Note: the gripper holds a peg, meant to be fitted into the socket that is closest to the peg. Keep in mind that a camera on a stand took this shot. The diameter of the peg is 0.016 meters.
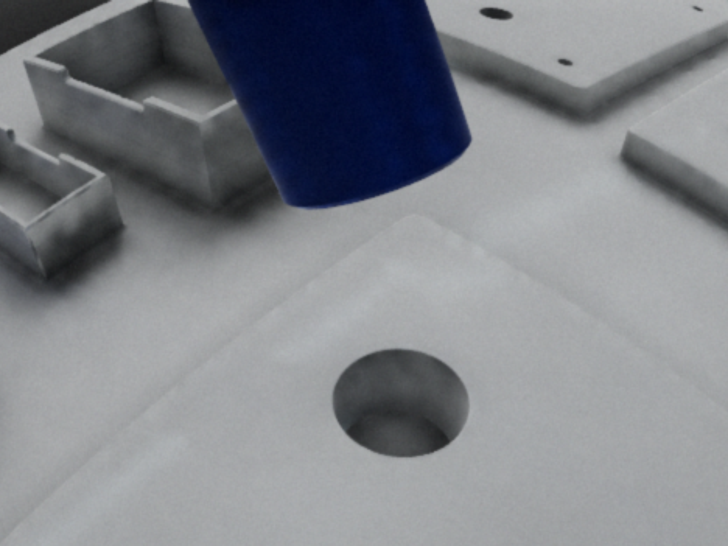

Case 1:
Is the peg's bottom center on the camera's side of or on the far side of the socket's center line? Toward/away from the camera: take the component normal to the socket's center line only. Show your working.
Bottom at (377, 168), socket at (401, 399)
Gap along the axis ≈ 36.9 mm
Pushed straight in, it lands at (369, 424)
Its miss has a component of 27.0 px towards the camera
Scale that way ≈ 6.52 px/mm
Offset = 27.0 / 6.52 = 4.1 mm
So: camera's side
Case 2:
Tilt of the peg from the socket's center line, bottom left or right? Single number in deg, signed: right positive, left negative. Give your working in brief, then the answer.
Bottom at (377, 168)
10 mm back along its center line: (333, 58)
If it were straight, that would be at (380, 62)
The difference has a component of 50.0 px left
At about 13.66 px/mm, that's 50.0 / 13.66 = 3.7 mm
Its top leans asin(3.7 / 10) = 22° that way, so its bottom points right
So: 22
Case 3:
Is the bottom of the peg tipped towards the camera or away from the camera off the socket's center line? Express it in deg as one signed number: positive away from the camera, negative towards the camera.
-17
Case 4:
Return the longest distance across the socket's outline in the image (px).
135
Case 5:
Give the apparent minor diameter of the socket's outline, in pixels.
106
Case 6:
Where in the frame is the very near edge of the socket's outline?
(398, 456)
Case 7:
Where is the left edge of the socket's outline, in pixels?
(332, 395)
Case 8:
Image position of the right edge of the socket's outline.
(469, 405)
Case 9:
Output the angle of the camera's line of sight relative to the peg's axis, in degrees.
75
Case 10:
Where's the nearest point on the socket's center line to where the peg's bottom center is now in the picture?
(423, 145)
